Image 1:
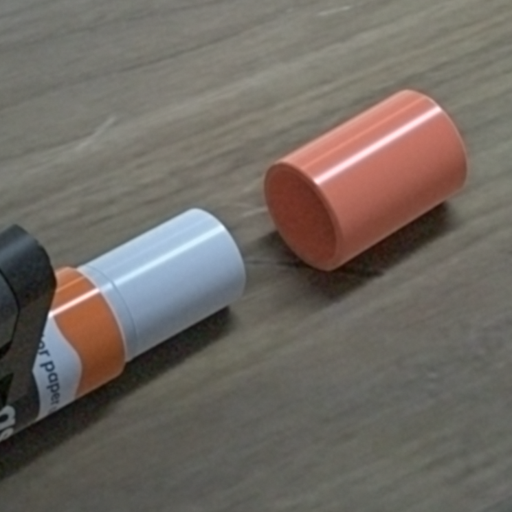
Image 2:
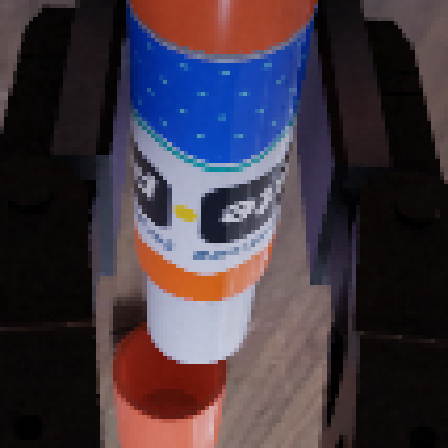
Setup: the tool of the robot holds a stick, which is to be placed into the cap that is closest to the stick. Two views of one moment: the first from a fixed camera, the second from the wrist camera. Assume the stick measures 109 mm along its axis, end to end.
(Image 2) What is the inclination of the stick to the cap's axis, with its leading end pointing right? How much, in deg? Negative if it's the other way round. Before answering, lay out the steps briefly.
Leading end at (197, 317)
50 mm back along its center line: (207, 185)
If it were straight, that would be at (208, 171)
The difference has a component of 0.1 px left
At about 6.23 px/mm, that's 0.1 / 6.23 = 0.0 mm
Its rear end leans asin(0.0 / 50) = 0° that way
Answer: 0

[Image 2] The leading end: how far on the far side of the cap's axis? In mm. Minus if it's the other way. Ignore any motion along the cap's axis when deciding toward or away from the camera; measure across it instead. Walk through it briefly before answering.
Image 2: leading end at (197, 317), cap at (170, 367)
Image 1: leading end at (213, 254), cap at (302, 216)
Let g be the gap along the axis, d the offset away from image 2's camera, and s the offset to the right in image 2
s ≈ 5.2 mm
In image 2 it looks 10.2 mm out along the axis: 0.43 g + 0.9 d - 0.02 s = 10.2
In image 1 it looks 19.4 mm out along the axis: 0.88 g + 0.37 d + 0.3 s = 19.4
Solving: g = 19.3 mm, d = 2.2 mm
Answer: 2.2

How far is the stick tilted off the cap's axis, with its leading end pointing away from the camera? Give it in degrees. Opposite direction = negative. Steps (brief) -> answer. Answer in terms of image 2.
If it were straight, the stick would be seen about 28° from end-on
It's seen about 25° from end-on
Its rear end leans 28 - 25 = 3° towards the camera, so its leading end points away from the camera
Answer: 3
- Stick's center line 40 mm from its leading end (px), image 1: (54, 340)
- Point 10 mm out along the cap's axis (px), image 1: (265, 239)
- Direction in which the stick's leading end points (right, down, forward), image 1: [0.75, -0.38, 0.54]
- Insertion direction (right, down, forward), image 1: [0.75, -0.43, 0.50]
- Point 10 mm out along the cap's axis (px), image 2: (170, 347)
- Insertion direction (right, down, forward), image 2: [0.00, 0.59, 0.81]
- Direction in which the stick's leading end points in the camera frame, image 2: [0.00, 0.54, 0.84]
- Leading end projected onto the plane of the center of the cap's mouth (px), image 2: (194, 359)
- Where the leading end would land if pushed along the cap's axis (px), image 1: (285, 211)
